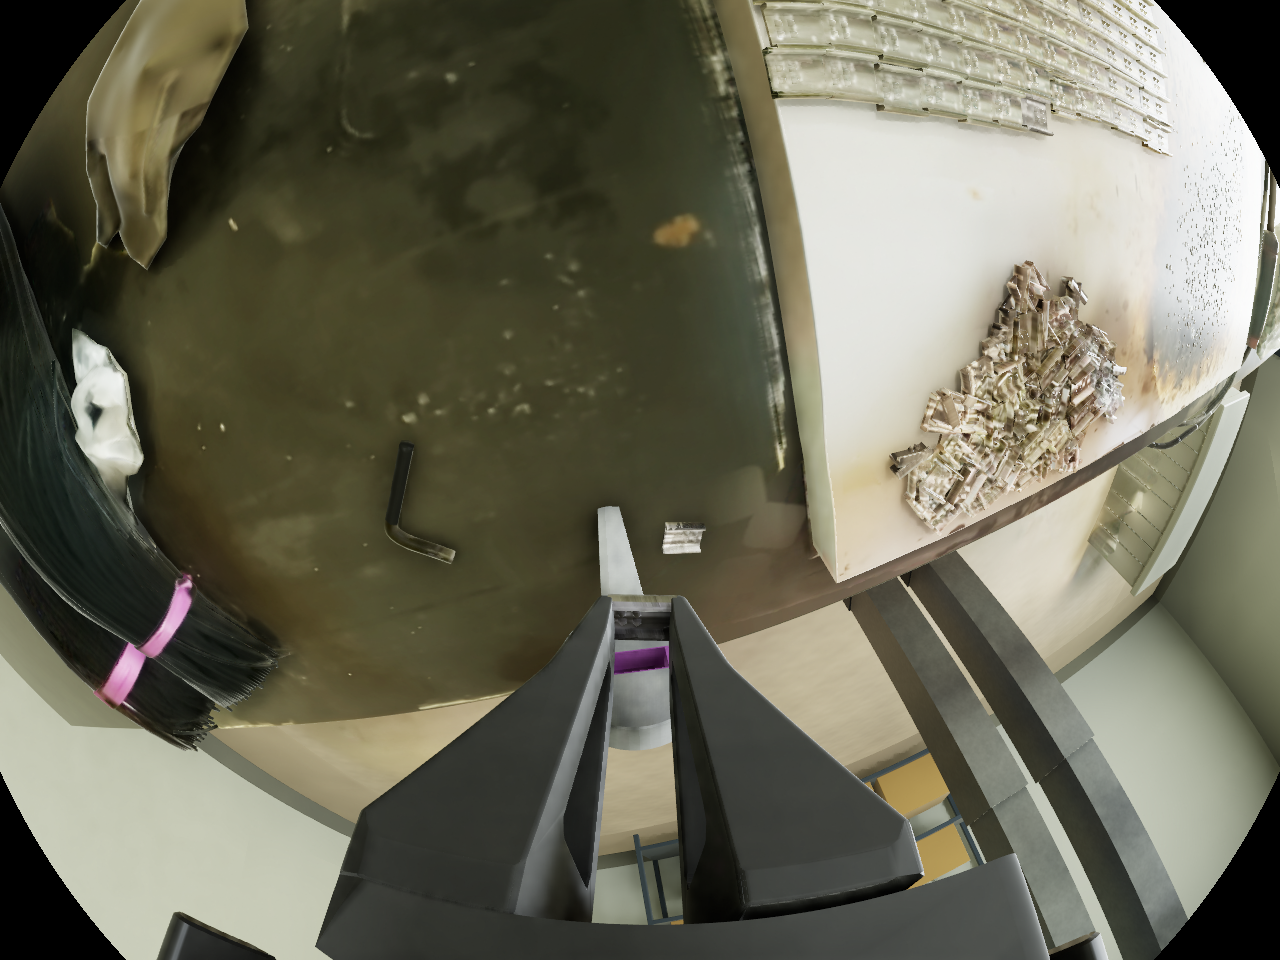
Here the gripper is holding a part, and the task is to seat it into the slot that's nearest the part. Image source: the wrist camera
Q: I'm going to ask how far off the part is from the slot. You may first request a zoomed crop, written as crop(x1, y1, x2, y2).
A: crop(560, 590, 720, 750)
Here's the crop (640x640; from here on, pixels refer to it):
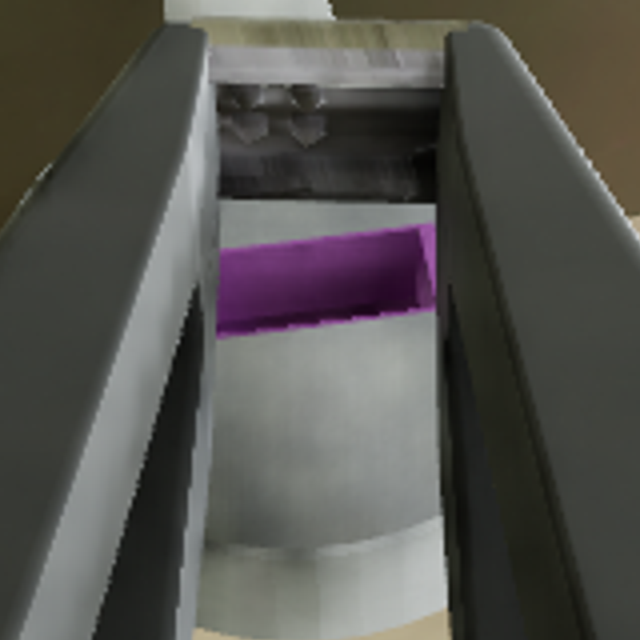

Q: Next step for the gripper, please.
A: Tilt the part's tail end 5 degrees further from the camera, pivoting on its leading end. Turn it 10 degrees anticlockwise, as seen from its tail end. Shift the part 2.5 mm to the left and 0.9 mm further from the camera. Then push it straight in.

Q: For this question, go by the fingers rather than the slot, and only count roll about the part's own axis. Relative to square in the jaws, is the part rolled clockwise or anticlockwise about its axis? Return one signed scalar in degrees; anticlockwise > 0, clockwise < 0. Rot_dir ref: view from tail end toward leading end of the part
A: -1
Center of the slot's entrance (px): (292, 284)
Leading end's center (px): (329, 181)
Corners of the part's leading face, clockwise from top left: (204, 150), (457, 155), (457, 210), (199, 204)
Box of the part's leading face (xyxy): [199, 150, 457, 210]
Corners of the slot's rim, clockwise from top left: (151, 261), (419, 228), (437, 306), (160, 340)
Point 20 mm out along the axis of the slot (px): (281, 82)
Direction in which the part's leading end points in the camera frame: [0.01, 0.79, 0.61]
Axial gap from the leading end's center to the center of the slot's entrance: 11.9 mm
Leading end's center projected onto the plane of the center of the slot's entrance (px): (332, 294)
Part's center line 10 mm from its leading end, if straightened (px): (325, 70)
